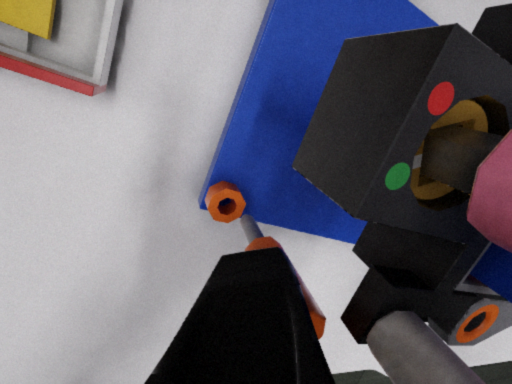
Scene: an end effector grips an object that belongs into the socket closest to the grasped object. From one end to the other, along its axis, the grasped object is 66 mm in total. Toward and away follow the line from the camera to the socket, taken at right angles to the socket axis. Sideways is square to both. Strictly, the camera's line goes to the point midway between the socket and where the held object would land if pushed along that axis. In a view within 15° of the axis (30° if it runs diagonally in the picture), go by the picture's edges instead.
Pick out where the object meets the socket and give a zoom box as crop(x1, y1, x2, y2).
crop(190, 150, 300, 260)
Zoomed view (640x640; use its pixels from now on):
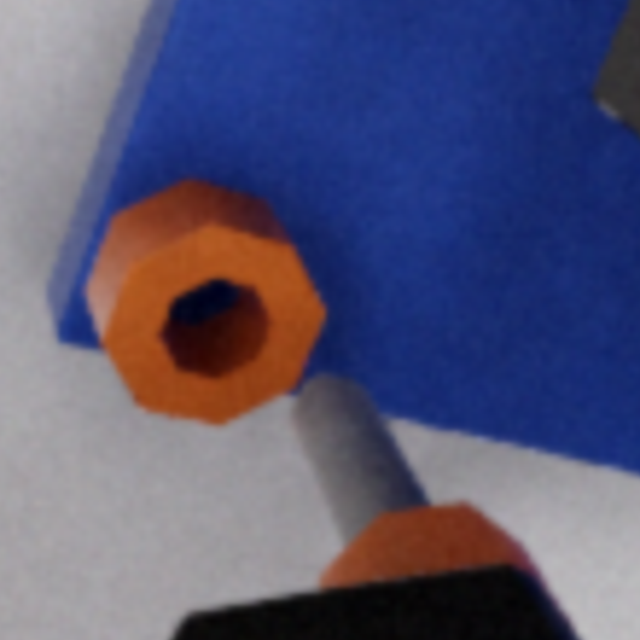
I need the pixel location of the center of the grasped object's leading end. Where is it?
[320, 391]
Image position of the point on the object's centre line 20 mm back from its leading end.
[386, 526]
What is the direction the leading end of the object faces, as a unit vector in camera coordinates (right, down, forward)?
[-0.27, -0.39, 0.88]
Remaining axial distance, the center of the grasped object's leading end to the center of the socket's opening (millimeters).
21.6 mm
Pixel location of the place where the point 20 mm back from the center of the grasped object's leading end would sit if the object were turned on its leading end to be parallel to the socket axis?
[391, 527]
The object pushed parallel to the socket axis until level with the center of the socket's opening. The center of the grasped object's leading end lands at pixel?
[262, 281]
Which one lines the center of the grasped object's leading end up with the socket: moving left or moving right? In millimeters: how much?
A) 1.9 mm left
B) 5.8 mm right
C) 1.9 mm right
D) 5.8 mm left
D
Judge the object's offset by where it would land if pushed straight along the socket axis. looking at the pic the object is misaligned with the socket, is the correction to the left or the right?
to the left
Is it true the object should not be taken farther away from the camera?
No
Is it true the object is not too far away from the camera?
Yes
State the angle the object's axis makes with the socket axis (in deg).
1°
